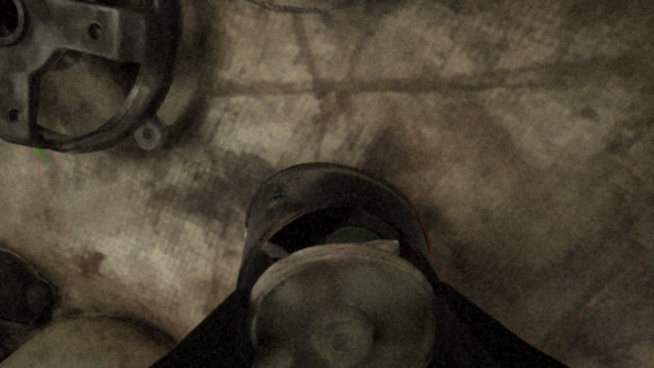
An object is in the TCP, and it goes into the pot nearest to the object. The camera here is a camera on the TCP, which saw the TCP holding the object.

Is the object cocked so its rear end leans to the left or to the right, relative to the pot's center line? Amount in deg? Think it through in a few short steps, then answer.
Leading end at (341, 319)
10 mm back along its center line: (344, 350)
If it were straight, that would be at (332, 347)
The difference has a component of 11.8 px to the right
At about 4.71 px/mm, that's 11.8 / 4.71 = 2.5 mm
Its rear end leans asin(2.5 / 10) = 14° that way, so its leading end points to the left
Final answer: 14° right
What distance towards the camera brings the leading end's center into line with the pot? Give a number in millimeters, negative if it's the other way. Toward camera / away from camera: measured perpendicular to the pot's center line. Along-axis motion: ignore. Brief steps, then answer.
Leading end at (341, 319), pot at (342, 310)
Gap along the axis ≈ 36.3 mm
Pushed straight in, it lands at (363, 246)
Its miss has a component of 67.7 px nearer to the camera
Scale that way ≈ 2.76 px/mm
Offset = 67.7 / 2.76 = 24.5 mm
Final answer: -24.5
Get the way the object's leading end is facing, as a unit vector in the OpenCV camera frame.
[-0.03, -0.41, 0.91]
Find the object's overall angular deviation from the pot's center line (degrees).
15
